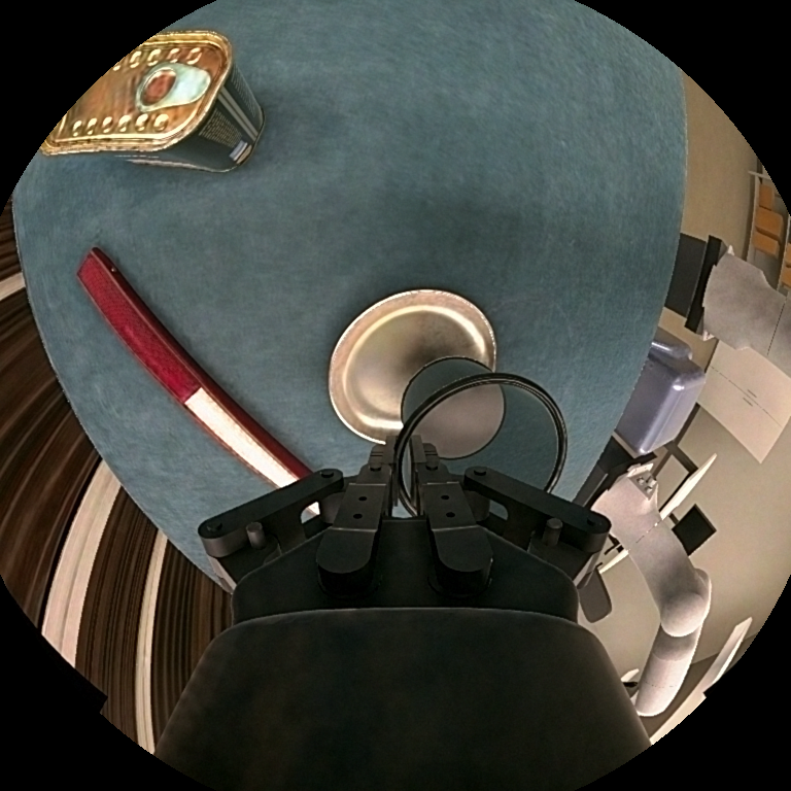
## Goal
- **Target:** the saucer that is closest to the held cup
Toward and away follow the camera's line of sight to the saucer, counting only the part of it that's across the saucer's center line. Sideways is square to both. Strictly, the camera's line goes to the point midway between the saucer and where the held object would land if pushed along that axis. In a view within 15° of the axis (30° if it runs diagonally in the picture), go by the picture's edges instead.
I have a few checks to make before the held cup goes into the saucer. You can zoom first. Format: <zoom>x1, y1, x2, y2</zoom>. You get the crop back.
<zoom>240, 220, 600, 580</zoom>
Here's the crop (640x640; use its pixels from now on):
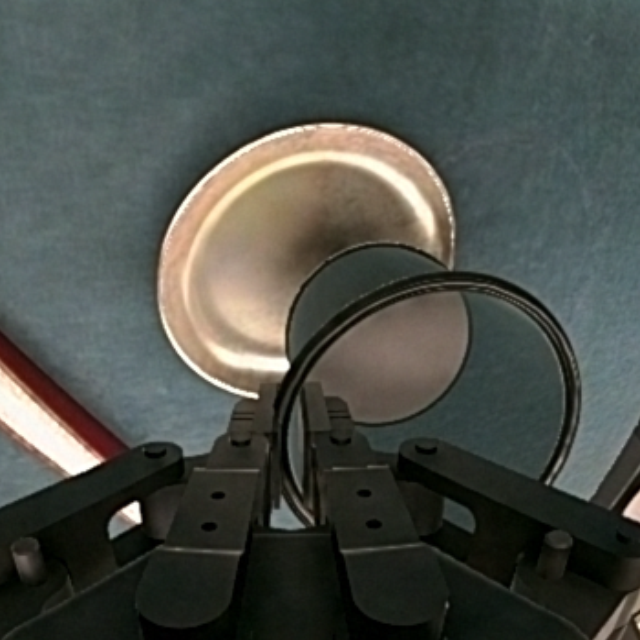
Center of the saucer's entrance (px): x=318, y=279
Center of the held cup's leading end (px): x=380, y=337
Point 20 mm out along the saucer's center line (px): x=333, y=304
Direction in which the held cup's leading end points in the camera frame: [0.00, -0.25, 0.97]
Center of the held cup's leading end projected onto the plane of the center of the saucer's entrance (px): x=361, y=309
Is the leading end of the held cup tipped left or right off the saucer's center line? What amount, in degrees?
Right, 1.0 deg
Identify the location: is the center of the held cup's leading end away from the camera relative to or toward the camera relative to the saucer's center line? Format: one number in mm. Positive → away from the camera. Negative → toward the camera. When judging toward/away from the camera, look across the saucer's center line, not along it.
28
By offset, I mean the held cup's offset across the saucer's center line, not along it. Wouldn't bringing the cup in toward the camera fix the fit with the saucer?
Yes
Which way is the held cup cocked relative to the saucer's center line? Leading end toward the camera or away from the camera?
Away
